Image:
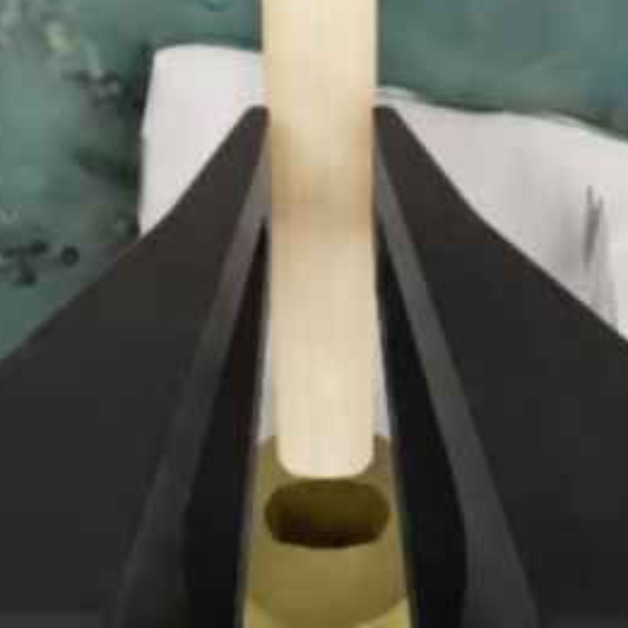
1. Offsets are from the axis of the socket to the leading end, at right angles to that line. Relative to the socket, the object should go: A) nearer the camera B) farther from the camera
B
